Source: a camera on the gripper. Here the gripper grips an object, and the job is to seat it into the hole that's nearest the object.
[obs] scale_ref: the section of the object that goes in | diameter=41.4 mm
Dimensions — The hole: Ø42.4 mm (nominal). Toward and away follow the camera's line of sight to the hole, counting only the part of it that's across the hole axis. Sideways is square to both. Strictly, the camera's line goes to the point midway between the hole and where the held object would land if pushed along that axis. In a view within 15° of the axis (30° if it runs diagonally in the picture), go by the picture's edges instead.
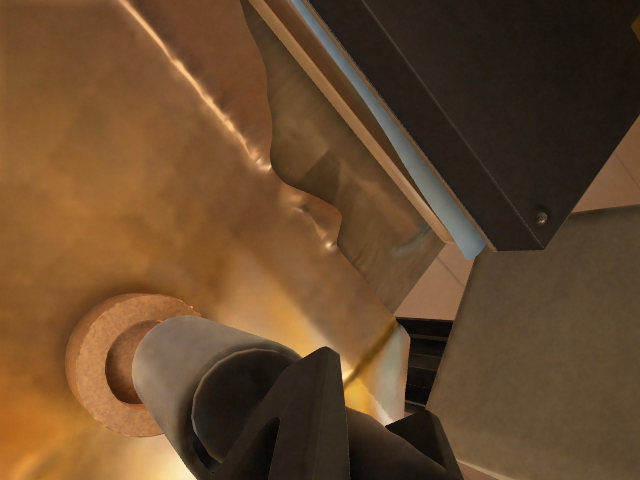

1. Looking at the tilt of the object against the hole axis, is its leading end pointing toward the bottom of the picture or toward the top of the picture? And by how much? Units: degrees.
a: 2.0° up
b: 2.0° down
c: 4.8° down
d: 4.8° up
d

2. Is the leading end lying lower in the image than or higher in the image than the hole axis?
Higher

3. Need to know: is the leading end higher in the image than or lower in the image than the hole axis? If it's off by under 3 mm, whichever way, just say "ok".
Higher

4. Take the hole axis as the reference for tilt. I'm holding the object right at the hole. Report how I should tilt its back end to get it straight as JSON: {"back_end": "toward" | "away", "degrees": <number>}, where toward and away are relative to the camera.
{"back_end": "away", "degrees": 3.4}

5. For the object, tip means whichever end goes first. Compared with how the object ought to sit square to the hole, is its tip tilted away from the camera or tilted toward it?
Away from the camera
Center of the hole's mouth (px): (151, 365)
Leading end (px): (183, 366)
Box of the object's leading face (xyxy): [131, 315, 232, 417]
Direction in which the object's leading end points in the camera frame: [-0.41, 0.02, 0.91]
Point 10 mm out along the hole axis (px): (156, 367)
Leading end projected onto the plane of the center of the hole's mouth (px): (152, 354)
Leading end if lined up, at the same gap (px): (182, 378)
